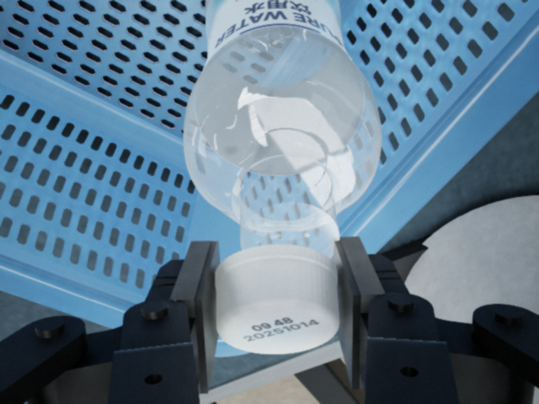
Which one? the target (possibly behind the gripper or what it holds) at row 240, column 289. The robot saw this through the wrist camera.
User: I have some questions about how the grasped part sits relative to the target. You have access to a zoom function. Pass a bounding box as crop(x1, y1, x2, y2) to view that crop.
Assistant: crop(150, 130, 380, 360)
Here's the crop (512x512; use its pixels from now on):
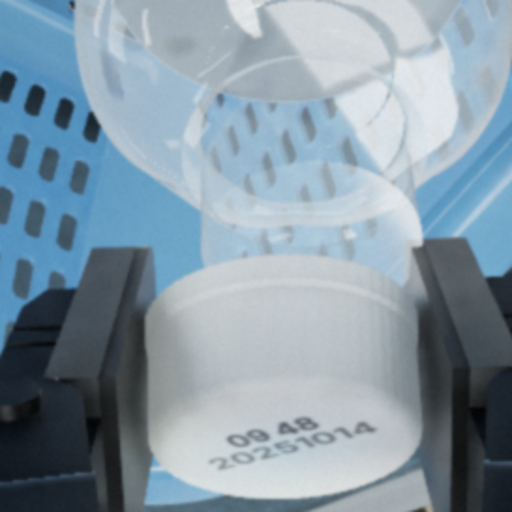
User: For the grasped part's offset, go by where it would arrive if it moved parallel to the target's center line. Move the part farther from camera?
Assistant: No
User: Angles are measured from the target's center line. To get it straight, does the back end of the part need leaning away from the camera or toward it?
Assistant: Toward the camera
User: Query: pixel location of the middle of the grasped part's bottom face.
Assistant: (280, 325)
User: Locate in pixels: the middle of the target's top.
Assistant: (311, 246)
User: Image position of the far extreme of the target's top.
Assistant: (315, 324)
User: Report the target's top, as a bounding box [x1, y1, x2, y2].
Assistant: [201, 160, 422, 324]
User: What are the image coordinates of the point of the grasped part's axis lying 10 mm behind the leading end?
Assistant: (284, 406)
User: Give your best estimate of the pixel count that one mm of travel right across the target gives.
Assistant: 8.9
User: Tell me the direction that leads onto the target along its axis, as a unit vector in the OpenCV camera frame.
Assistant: [-0.03, -0.63, 0.78]
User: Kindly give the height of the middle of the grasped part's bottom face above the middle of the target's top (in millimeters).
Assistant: 5.7
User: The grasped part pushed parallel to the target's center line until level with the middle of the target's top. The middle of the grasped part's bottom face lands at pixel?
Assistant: (279, 289)
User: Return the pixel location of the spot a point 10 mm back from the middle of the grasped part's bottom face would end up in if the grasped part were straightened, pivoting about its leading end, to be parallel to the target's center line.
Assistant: (284, 393)
